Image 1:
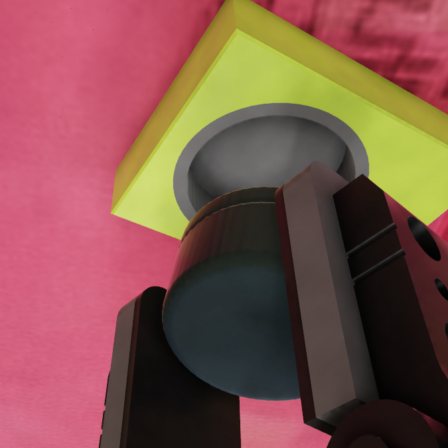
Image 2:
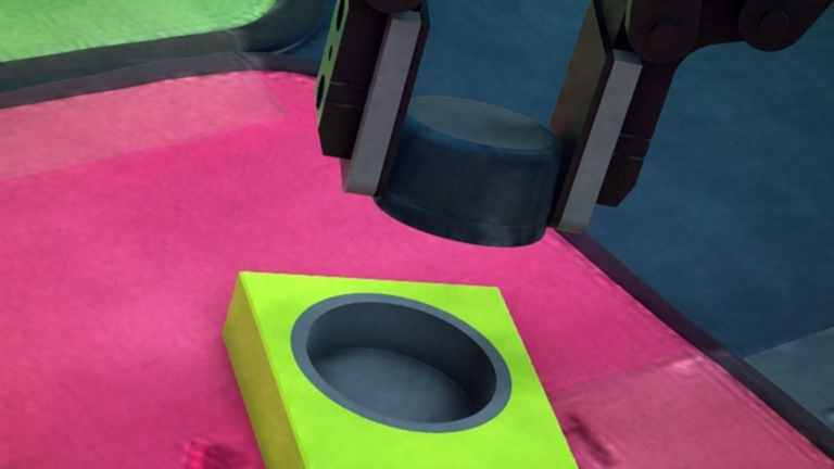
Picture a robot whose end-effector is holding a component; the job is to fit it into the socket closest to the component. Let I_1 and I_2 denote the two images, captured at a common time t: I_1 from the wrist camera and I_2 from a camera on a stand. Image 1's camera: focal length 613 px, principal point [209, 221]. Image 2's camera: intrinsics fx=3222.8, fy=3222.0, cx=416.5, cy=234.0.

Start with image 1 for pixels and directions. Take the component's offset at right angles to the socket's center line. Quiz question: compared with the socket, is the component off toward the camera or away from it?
Toward it
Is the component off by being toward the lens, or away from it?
Toward the lens, 7.9 mm.
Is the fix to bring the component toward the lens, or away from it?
Away from the lens, 7.9 mm.
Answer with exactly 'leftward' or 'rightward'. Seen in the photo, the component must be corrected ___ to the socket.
rightward
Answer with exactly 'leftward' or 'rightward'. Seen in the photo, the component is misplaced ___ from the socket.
leftward
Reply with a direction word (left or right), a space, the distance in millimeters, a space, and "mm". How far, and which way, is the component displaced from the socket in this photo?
left 1.8 mm
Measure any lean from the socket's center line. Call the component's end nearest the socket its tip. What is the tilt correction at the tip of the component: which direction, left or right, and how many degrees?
Left, 9.4°
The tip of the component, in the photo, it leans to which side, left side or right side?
right
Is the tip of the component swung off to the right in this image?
Yes.
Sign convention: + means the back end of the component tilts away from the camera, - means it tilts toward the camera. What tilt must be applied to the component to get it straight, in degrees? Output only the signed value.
+11.6
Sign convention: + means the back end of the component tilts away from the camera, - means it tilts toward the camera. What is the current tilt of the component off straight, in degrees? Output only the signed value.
-11.6
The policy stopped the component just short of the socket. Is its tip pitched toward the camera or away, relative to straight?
Its tip is pitched away from the camera.
